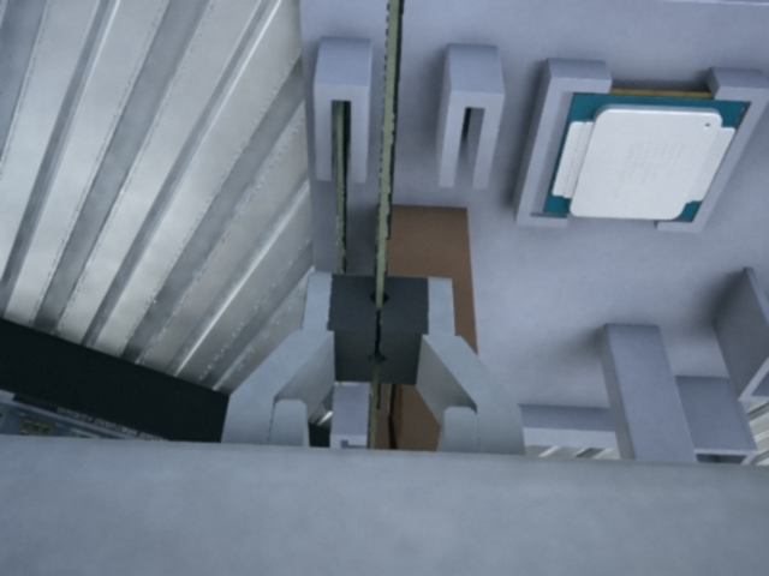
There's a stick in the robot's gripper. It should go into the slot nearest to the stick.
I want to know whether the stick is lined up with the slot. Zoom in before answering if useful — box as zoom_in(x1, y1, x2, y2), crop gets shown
zoom_in(50, 90, 520, 560)
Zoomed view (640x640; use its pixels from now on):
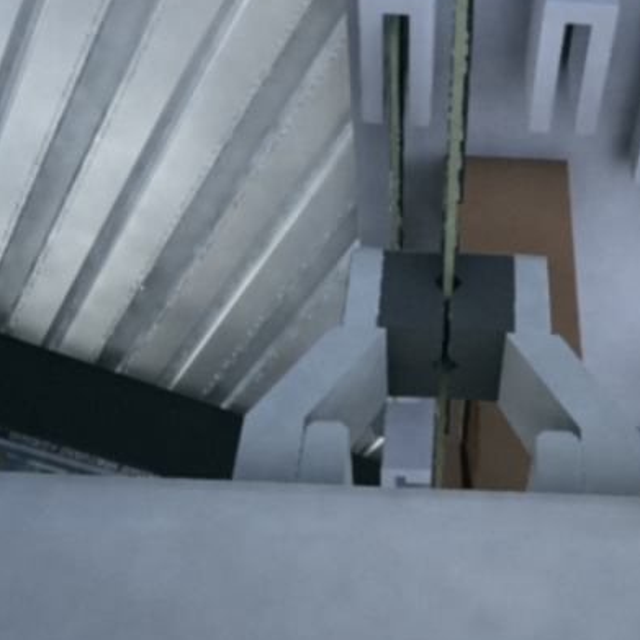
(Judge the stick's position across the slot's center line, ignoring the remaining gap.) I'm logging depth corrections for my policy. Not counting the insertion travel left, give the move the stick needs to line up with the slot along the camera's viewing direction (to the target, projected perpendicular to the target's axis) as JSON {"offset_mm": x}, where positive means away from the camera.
{"offset_mm": 3.9}
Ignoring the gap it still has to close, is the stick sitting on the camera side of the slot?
Yes
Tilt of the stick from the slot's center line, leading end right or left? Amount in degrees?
0°
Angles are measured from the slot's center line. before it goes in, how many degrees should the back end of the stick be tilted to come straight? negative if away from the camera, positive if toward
+2°
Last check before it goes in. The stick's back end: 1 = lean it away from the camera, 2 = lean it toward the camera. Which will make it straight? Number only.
2
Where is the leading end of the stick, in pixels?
(439, 440)
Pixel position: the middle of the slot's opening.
(469, 432)
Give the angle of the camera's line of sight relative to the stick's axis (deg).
33°
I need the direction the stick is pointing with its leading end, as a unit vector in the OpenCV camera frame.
[-0.04, 0.68, 0.73]
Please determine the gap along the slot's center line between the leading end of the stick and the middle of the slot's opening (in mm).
2.3 mm
